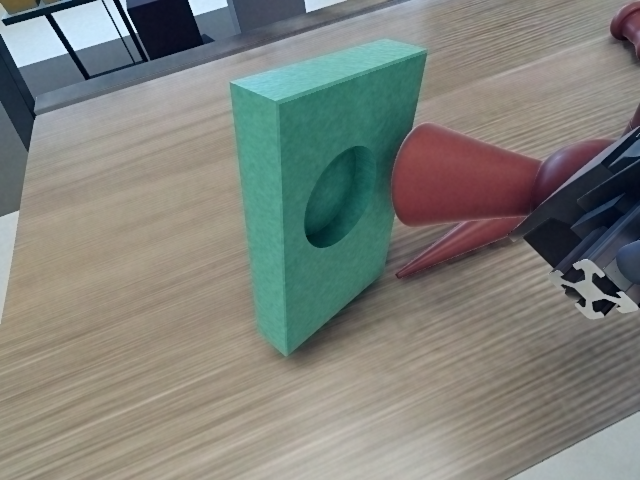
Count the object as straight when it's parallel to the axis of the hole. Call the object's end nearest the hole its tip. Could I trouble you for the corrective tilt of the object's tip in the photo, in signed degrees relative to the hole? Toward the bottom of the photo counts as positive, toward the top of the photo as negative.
-13°
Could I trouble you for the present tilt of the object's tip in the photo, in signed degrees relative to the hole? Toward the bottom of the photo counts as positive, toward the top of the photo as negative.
+13°
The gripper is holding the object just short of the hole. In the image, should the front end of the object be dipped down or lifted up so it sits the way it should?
up
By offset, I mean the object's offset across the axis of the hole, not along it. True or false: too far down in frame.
False
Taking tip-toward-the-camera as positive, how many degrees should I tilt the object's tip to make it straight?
9 degrees
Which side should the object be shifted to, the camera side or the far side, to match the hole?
The camera side, 17.7 mm.
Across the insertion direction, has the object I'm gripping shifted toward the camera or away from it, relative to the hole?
It has shifted away from the camera.
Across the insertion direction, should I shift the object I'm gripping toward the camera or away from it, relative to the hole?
I should shift it toward the camera.
